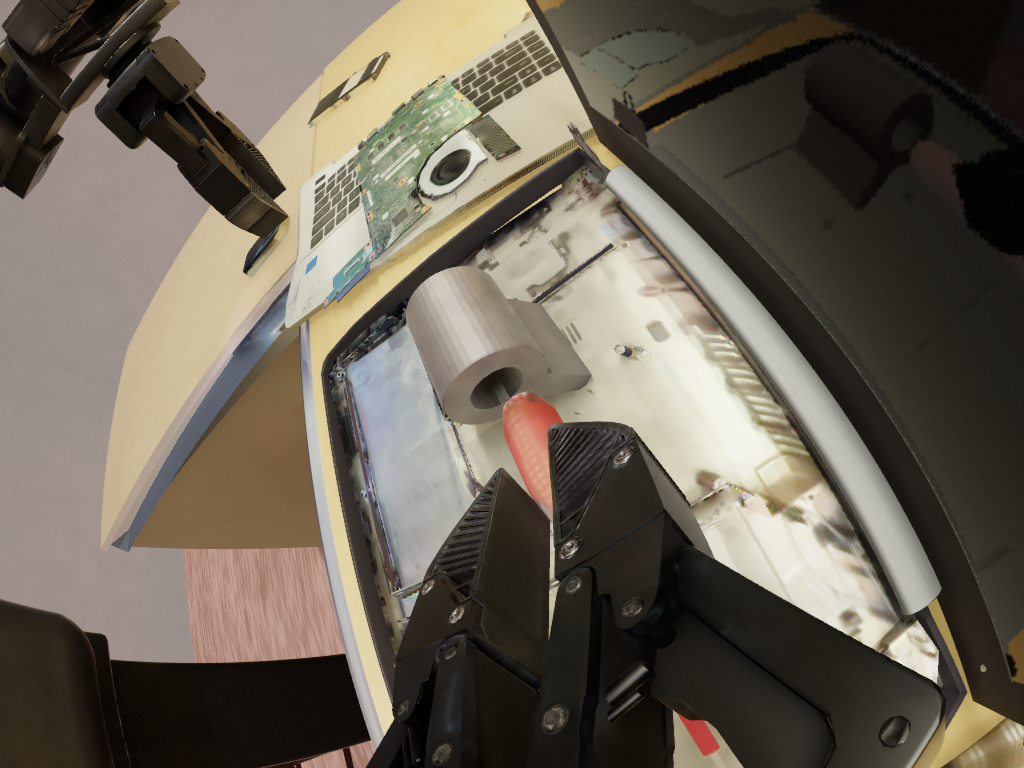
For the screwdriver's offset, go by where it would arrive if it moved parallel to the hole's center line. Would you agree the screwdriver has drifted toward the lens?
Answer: Yes

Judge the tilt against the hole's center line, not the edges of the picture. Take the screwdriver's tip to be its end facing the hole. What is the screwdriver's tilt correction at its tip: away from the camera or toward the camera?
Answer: The tip needs 3° toward the camera.

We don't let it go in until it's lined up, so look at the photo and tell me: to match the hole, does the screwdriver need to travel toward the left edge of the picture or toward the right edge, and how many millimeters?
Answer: Toward the left edge, 5 mm

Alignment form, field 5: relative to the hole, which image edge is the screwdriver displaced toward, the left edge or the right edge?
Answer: Right edge

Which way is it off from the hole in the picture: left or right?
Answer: Right

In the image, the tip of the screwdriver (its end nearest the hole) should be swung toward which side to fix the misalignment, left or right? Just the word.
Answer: left
